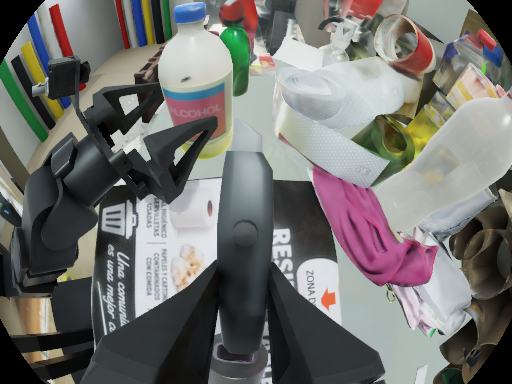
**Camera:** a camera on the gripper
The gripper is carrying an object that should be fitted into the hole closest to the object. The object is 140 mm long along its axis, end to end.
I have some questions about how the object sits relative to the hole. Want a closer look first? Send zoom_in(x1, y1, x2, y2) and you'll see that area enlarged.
zoom_in(140, 214, 310, 384)
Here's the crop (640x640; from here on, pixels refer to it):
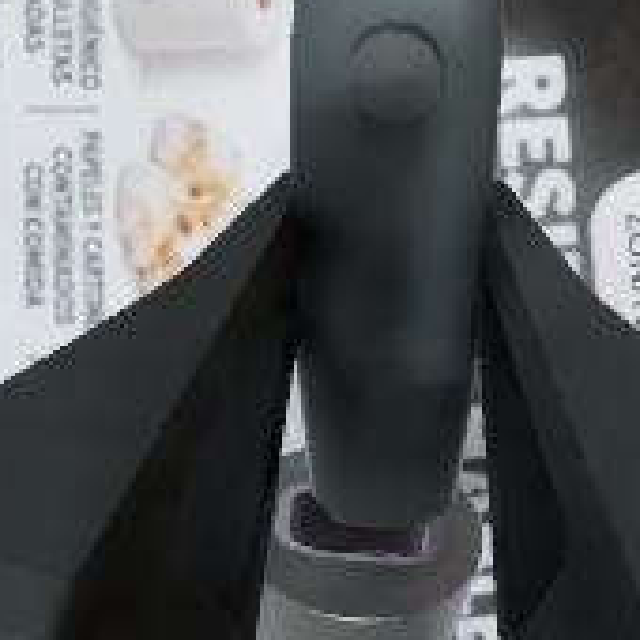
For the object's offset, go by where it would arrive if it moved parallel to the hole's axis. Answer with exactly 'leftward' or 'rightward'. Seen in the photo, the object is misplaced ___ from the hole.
rightward
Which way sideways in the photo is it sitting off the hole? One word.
right
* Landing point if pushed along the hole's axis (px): (379, 533)
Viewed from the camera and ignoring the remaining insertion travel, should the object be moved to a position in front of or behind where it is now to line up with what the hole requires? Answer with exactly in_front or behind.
behind
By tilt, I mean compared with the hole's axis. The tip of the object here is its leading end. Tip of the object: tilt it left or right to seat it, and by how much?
Left by 4.6°
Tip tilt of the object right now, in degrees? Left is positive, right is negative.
-4.6°
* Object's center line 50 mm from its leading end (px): (389, 297)
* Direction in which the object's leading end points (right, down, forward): [-0.05, 0.99, 0.09]
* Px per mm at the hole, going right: 5.4
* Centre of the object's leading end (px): (383, 508)
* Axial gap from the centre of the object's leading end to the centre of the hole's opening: 8.5 mm
